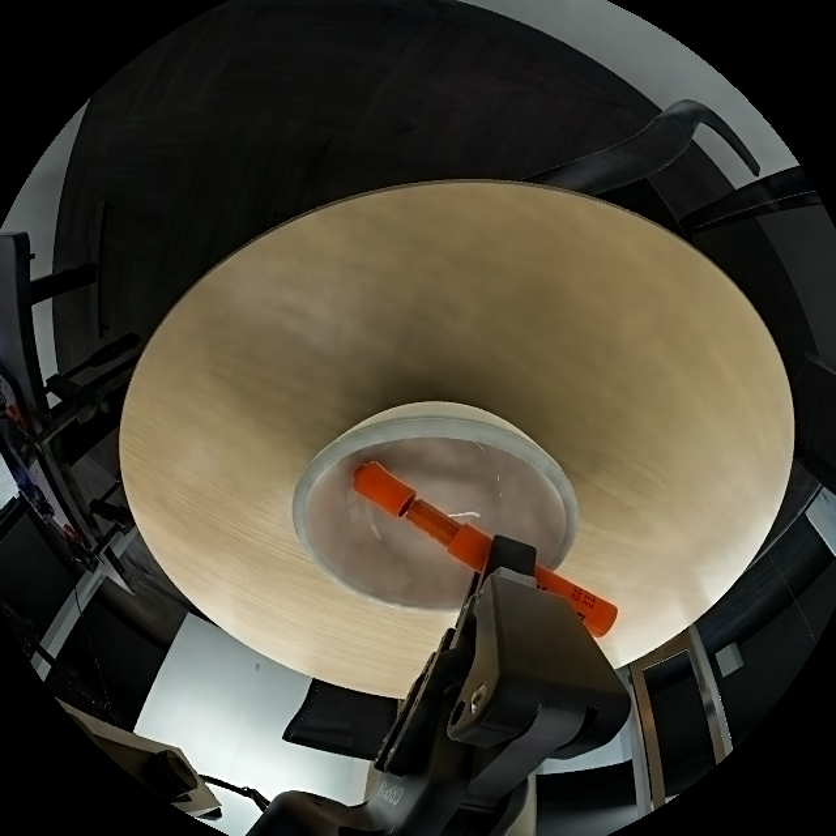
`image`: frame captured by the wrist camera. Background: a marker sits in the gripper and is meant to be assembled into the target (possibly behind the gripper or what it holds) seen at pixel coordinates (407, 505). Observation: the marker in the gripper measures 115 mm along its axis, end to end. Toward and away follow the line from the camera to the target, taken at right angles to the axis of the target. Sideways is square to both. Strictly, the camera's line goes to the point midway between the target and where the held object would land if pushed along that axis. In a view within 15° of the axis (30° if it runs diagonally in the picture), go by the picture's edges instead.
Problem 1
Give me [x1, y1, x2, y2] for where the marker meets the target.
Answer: [350, 450, 490, 590]
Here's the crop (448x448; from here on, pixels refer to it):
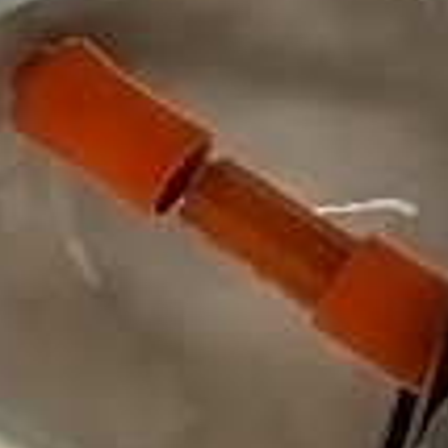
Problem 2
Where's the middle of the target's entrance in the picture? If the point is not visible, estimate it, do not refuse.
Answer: (183, 177)
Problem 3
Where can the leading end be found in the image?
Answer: (203, 191)
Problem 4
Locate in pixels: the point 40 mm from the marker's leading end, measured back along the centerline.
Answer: (413, 325)
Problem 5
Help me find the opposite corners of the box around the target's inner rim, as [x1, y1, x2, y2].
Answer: [155, 138, 210, 215]
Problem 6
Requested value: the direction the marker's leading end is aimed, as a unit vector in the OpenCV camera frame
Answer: [-0.79, -0.43, 0.44]
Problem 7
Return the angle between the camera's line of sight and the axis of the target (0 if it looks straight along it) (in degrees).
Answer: 78°
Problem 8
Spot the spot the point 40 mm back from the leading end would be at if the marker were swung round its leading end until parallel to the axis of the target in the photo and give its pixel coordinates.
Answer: (414, 324)
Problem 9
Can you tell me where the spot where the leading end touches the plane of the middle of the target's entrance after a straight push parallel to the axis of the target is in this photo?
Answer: (187, 180)
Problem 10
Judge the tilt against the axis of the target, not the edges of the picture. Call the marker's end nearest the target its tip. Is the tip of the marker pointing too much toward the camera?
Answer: No
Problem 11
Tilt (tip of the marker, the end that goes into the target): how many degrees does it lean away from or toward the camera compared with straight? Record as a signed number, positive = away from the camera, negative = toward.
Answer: 7°
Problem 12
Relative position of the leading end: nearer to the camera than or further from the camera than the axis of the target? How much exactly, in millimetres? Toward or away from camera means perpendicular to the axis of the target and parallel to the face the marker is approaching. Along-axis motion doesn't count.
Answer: Can't tell exactly from this view: somewhere between 3.0 mm nearer and 11.0 mm further. A closer look or another angle would help.
